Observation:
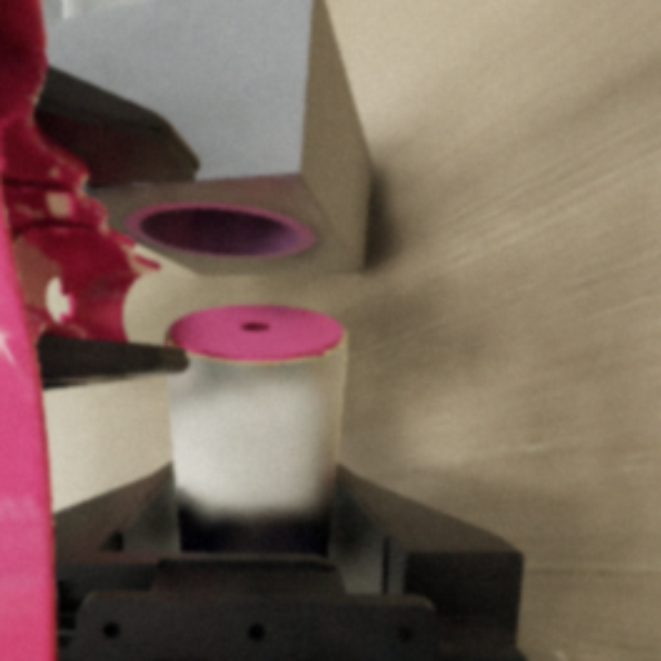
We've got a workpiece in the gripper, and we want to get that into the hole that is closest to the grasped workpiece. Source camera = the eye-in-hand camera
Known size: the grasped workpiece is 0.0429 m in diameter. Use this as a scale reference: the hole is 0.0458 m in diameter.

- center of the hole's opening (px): (220, 235)
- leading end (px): (256, 326)
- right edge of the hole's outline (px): (299, 241)
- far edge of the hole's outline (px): (221, 254)
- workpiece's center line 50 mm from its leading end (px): (254, 501)
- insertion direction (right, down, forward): [0.07, -0.99, -0.09]
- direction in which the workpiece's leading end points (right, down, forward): [0.00, -0.88, -0.47]
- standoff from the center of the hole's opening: 28.4 mm
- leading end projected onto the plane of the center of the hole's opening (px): (264, 200)
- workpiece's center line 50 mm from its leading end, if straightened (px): (242, 534)
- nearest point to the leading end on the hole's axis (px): (214, 335)
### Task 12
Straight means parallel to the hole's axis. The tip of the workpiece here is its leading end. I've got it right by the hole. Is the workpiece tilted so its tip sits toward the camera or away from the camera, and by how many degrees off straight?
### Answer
Tip toward the camera, 23°
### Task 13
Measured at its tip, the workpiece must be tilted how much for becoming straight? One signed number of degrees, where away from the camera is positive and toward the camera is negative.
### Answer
+23°
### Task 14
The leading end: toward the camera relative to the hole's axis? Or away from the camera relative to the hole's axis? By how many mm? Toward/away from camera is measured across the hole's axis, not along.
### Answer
Can't tell exactly from this view: somewhere between 36.0 mm toward and 25.0 mm toward. I'd look again from closer, or from another side.
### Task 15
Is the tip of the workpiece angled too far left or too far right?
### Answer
Too far left
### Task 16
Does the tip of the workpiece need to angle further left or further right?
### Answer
Further right
